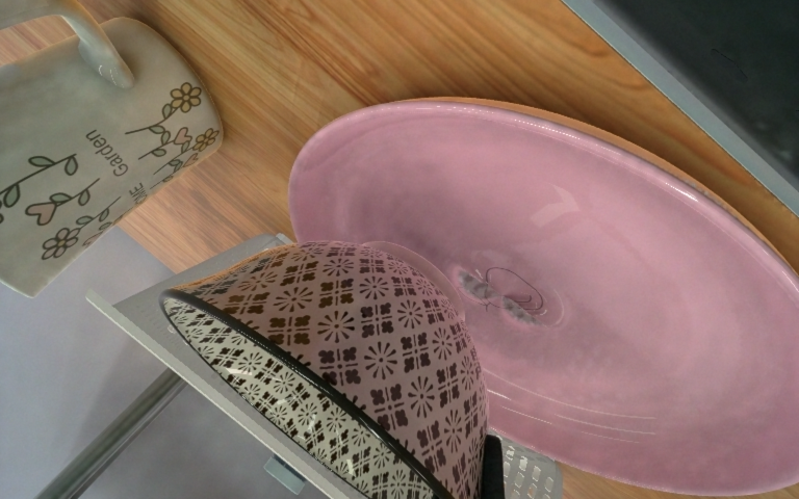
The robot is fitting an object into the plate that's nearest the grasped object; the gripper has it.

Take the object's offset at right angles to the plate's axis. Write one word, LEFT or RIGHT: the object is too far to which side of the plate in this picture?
LEFT
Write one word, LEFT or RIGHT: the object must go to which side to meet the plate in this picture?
RIGHT
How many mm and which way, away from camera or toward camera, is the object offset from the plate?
7 mm toward the camera.
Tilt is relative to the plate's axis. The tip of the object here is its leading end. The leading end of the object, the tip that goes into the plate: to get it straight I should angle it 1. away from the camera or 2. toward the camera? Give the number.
2
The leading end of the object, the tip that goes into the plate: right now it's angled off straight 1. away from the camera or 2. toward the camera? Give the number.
1
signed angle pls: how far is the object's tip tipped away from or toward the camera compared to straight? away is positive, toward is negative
+3°
